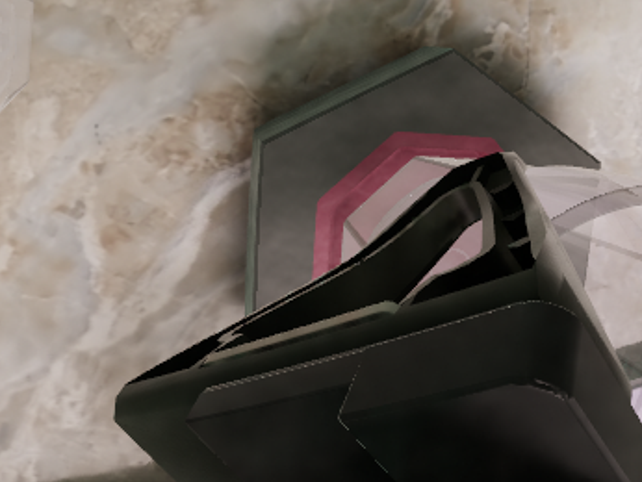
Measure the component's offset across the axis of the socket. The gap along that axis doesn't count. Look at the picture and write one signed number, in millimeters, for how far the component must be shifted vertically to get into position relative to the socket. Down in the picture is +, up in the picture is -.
+2.1 mm
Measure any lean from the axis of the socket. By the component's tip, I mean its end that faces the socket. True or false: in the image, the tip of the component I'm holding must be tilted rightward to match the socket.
True
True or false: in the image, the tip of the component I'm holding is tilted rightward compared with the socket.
False
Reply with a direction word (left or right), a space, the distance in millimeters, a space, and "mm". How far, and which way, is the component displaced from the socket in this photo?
left 2.1 mm
